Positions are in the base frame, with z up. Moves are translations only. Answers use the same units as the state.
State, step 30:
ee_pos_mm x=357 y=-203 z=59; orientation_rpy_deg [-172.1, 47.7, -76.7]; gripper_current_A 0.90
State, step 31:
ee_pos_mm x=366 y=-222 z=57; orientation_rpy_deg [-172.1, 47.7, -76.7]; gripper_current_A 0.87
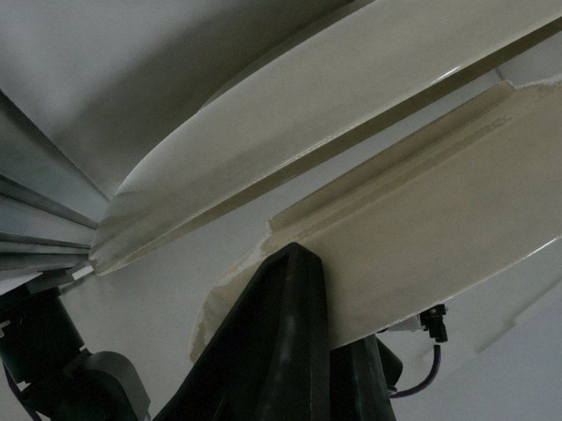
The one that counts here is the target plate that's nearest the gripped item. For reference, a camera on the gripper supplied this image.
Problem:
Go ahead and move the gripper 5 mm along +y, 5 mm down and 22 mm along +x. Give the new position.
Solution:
x=388 y=-217 z=52
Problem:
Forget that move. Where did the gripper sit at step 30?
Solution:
x=357 y=-203 z=59
